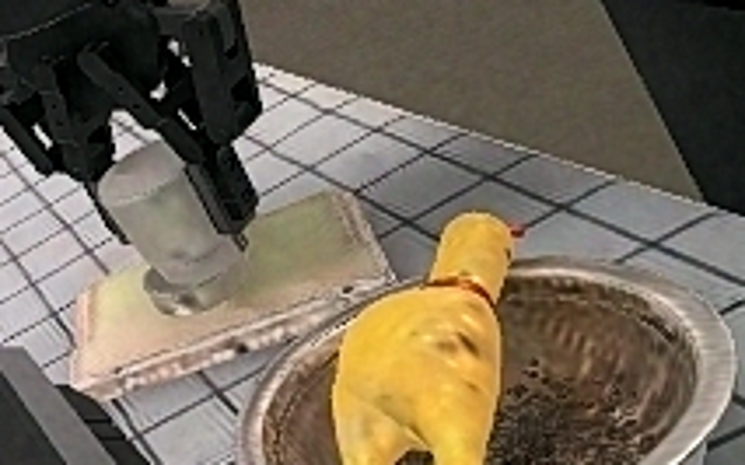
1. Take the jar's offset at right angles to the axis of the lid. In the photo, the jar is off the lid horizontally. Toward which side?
The right side

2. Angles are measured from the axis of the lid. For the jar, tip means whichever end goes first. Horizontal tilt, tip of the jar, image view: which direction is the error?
Right

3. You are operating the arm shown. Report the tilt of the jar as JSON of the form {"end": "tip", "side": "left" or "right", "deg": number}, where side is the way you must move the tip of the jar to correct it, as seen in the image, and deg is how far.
{"end": "tip", "side": "left", "deg": 3}
